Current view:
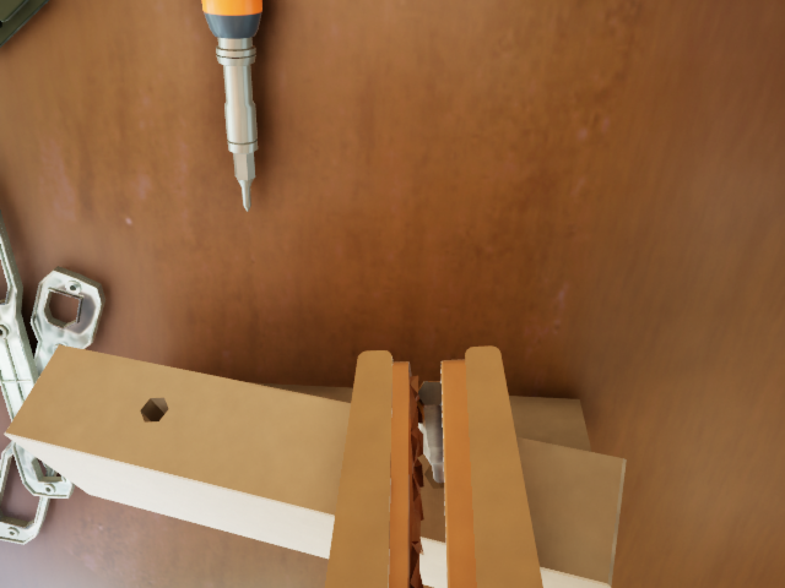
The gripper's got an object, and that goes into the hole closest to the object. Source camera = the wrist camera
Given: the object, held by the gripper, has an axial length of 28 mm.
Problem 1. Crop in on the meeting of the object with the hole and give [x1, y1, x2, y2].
[390, 370, 570, 550]
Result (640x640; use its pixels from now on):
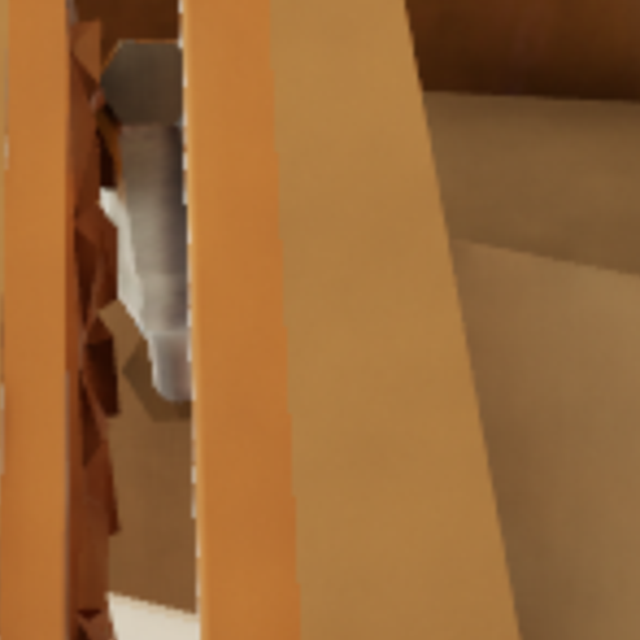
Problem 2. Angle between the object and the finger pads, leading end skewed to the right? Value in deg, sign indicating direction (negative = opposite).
-1
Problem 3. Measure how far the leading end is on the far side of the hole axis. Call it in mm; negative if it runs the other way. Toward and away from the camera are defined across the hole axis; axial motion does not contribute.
-2.9
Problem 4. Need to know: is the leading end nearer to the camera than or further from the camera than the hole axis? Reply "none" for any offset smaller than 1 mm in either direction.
nearer
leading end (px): [178, 382]
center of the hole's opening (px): [182, 368]
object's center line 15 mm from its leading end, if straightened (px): [141, 245]
